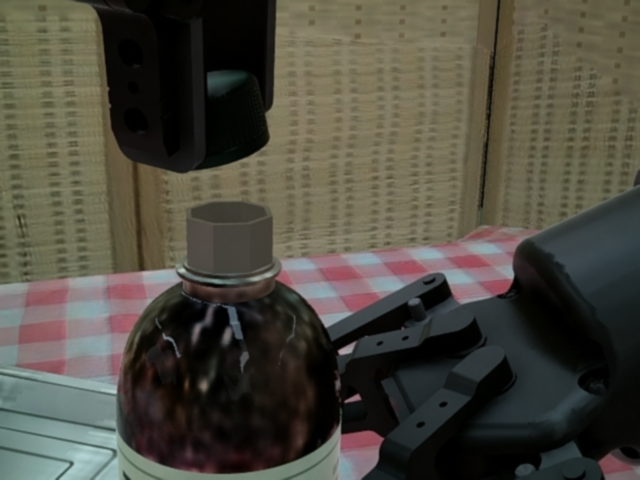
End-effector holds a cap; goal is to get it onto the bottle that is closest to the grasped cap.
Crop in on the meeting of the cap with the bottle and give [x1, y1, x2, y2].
[100, 50, 330, 280]
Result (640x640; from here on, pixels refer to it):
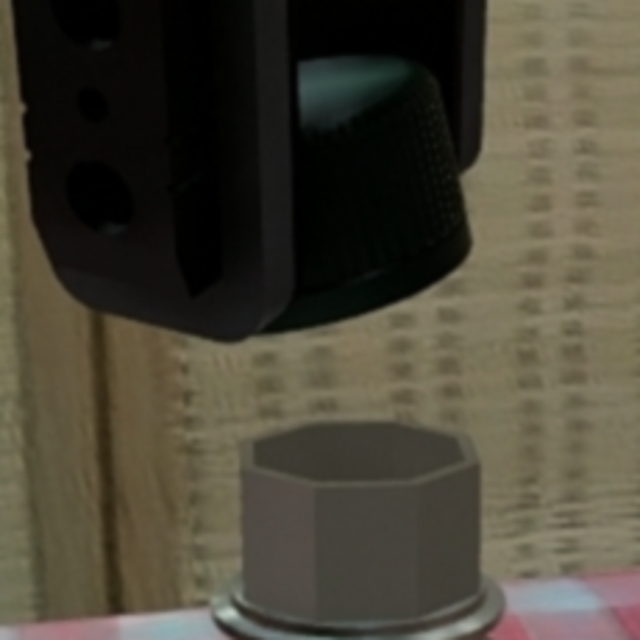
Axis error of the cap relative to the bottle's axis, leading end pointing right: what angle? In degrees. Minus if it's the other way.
13
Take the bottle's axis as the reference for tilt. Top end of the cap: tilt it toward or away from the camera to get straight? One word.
away
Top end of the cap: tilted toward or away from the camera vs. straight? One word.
toward
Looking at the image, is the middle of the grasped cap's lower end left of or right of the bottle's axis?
left
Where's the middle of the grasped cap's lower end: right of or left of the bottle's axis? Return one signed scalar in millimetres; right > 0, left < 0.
-3.3
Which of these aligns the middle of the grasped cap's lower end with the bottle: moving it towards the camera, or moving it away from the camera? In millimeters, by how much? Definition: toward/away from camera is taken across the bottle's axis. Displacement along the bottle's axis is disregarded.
1.3 mm towards
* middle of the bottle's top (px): [357, 450]
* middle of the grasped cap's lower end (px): [320, 276]
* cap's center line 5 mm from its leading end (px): [307, 226]
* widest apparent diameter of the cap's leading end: 315 px
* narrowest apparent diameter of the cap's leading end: 95 px
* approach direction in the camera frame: [-0.02, 0.95, 0.31]
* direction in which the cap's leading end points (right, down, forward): [0.19, 0.89, 0.42]
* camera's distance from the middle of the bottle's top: 22.5 cm
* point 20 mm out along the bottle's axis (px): [354, 246]
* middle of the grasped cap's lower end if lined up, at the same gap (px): [355, 279]
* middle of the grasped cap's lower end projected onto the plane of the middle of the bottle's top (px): [323, 447]
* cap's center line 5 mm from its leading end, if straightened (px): [319, 224]
